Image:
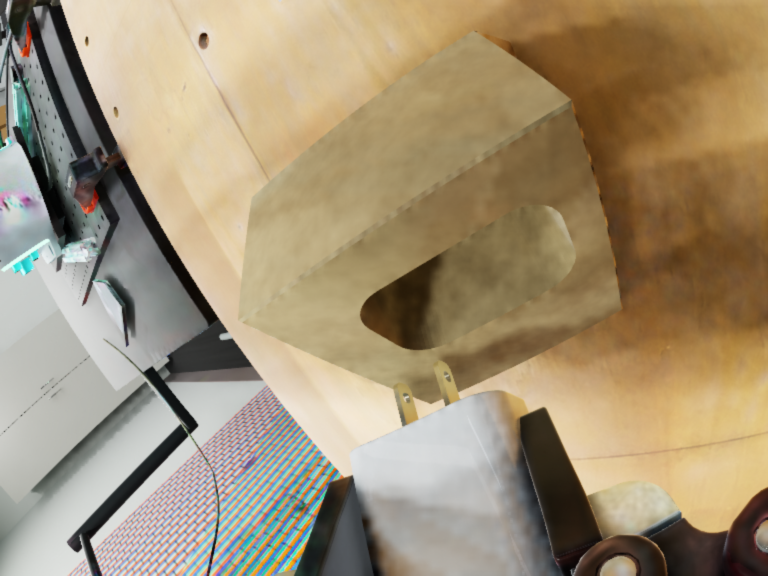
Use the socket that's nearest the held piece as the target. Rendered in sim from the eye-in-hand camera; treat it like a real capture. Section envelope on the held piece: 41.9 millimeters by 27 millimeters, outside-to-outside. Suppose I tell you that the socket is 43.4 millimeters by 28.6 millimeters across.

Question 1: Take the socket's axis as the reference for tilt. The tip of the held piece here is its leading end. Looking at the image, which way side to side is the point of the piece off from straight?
Left

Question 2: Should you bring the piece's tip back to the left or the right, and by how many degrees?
The right, 2°

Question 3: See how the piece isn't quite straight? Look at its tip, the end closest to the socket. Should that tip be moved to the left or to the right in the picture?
Right

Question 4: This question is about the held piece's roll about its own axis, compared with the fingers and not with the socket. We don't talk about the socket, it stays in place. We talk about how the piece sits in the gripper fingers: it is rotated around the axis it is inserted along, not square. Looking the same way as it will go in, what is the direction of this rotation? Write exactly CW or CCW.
CCW

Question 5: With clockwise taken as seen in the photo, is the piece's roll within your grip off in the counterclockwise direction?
Yes

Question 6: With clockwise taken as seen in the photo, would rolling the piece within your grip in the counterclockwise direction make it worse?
Yes

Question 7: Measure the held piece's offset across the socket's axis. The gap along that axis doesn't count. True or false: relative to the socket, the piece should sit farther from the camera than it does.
False

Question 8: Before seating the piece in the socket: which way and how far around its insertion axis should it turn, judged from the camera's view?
clockwise 4°

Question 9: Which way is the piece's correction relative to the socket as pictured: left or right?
Right

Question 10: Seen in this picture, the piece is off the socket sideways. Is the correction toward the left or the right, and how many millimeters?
Toward the right, 16.7 mm

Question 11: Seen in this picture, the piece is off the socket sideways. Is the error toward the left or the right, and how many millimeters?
Toward the left, 16.7 mm
